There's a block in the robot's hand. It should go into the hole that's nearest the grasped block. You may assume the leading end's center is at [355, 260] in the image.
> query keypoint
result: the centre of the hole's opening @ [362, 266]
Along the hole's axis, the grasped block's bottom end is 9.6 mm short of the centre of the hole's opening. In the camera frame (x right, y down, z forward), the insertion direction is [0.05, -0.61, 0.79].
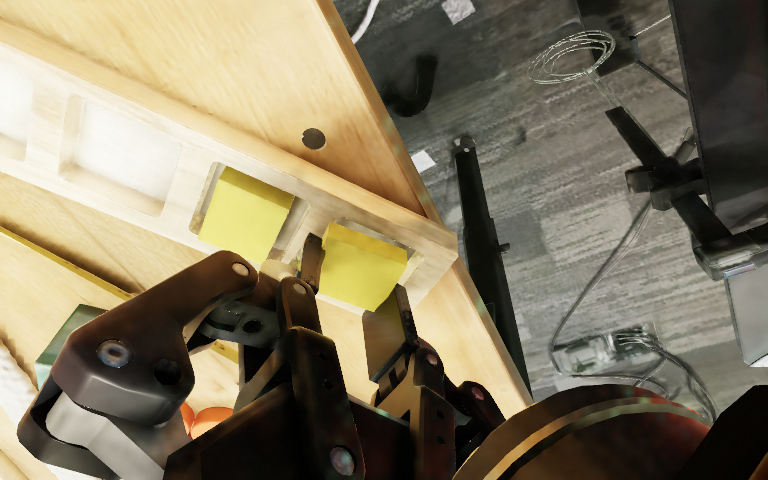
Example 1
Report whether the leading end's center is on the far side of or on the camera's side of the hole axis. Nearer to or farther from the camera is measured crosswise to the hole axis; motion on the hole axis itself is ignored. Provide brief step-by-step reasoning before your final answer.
Leading end at [355, 260], hole at [362, 266]
Gap along the axis ≈ 9.6 mm
Pushed straight in, it lands at [357, 245]
Its miss has a component of 20.2 px towards the camera
Scale that way ≈ 1.86 px/mm
Offset = 20.2 / 1.86 = 10.9 mm
So: Camera's side
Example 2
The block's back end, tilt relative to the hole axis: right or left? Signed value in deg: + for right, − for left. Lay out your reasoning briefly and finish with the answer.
Leading end at [355, 260]
10 mm back along its center line: [354, 276]
If it were straight, that would be at [352, 277]
The difference has a component of 1.2 px right
At about 2.67 px/mm, that's 1.2 / 2.67 = 0.4 mm
Its back end leans asin(0.4 / 10) = 2° that way, so its leading end points left
So: 2
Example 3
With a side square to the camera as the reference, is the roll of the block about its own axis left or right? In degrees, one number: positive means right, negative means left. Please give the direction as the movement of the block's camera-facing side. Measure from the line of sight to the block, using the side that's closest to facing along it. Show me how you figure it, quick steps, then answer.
Across its leading end, its midline runs from [316, 246] to [392, 274]
Square to the camera, that would run from [314, 257] to [396, 263]
So it's rolled about 19° right
So: 19
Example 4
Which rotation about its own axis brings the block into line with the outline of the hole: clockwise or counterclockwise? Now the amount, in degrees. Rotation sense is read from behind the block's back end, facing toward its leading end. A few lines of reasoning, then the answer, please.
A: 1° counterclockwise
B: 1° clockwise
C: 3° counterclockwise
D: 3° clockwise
Across its leading end, its midline runs from [316, 246] to [392, 274]
Matched to the hole, that would run from [317, 244] to [391, 276]
So it's rolled about 3° counterclockwise
So: D
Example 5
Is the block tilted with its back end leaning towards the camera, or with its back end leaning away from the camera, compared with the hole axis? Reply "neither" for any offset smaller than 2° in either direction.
Towards
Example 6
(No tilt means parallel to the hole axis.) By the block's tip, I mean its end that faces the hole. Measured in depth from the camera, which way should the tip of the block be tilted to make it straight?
Toward the camera
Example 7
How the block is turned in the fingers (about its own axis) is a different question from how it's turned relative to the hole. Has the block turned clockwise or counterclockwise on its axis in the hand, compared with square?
Counterclockwise
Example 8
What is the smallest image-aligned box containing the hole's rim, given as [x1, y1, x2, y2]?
[301, 214, 426, 311]
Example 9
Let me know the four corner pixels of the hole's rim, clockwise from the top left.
[339, 214], [426, 254], [382, 311], [301, 278]
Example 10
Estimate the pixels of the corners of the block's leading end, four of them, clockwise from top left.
[329, 220], [406, 249], [379, 297], [305, 271]
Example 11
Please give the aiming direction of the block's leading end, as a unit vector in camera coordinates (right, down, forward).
[0.00, -0.55, 0.83]
